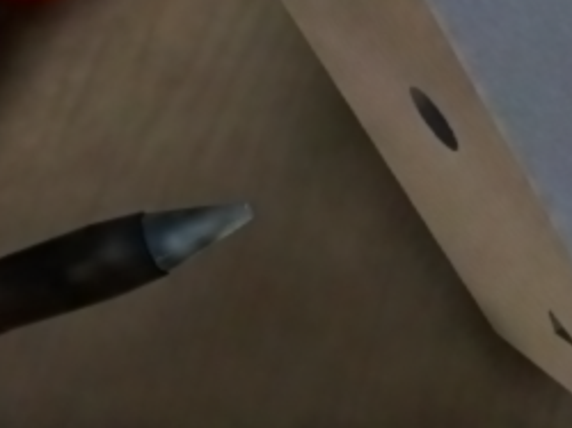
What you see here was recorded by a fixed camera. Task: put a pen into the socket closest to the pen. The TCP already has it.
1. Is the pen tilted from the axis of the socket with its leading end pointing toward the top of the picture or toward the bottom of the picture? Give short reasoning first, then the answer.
Leading end at (250, 209)
30 mm back along its center line: (30, 288)
If it were straight, that would be at (47, 351)
The difference has a component of 63.6 px toward the top of the picture
At about 7.94 px/mm, that's 63.6 / 7.94 = 8.0 mm
Its back end leans asin(8.0 / 30) = 15° that way, so its leading end points toward the bottom of the picture
=> Down
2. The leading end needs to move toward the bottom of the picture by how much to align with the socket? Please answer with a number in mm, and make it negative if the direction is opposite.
4.3
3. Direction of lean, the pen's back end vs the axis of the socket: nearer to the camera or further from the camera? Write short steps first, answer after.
If it were straight, the pen would be seen about 88° from end-on
It's seen about 102° from end-on
Its back end leans 102 - 88 = 14° further from the camera, so its leading end points nearer to the camera
=> Further
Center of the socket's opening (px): (433, 118)
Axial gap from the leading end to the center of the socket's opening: 27.6 mm
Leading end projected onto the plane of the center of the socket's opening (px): (414, 94)
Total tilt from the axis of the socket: 21 degrees
